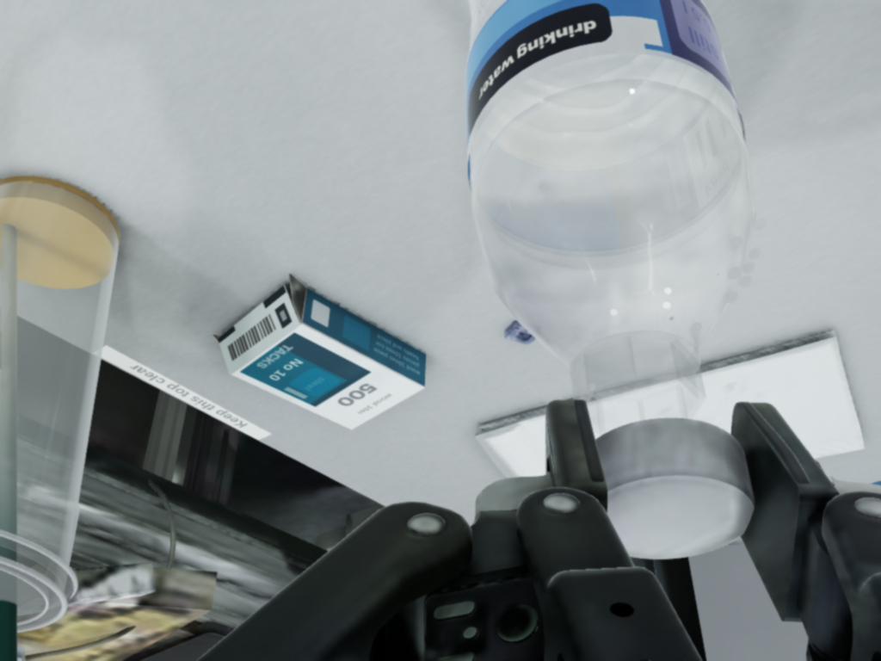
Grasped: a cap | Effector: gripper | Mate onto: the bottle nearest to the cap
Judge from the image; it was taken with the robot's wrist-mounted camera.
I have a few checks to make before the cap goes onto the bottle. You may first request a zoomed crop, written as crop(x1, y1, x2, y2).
crop(530, 320, 780, 570)
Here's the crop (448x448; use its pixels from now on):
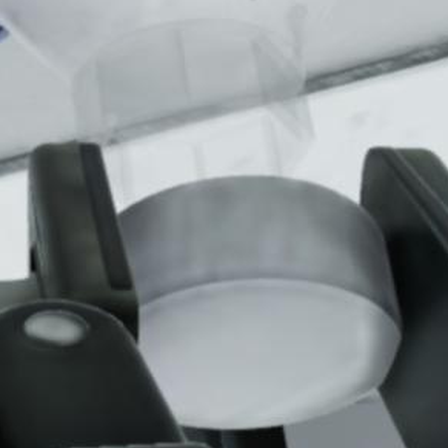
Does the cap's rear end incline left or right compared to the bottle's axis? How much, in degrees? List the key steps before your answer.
Leading end at (231, 255)
10 mm back along its center line: (244, 343)
If it were straight, that would be at (246, 348)
The difference has a component of 1.4 px left
At about 10.55 px/mm, that's 1.4 / 10.55 = 0.1 mm
Its rear end leans asin(0.1 / 10) = 1° that way, so its leading end points right
=> left, 1 degree
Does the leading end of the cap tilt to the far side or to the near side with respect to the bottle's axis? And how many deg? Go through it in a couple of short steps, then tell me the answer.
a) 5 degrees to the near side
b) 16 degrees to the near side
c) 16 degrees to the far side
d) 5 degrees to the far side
If it were straight, the cap would be seen about 63° from end-on
It's seen about 58° from end-on
Its rear end leans 63 - 58 = 5° to the near side, so its leading end points to the far side
=> d
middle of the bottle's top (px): (196, 156)
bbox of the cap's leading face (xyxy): [85, 169, 384, 330]
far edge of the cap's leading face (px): (242, 329)
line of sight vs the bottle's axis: 59 degrees
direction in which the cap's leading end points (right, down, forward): [0.04, -0.75, 0.65]
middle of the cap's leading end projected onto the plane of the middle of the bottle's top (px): (216, 156)
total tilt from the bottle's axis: 5 degrees
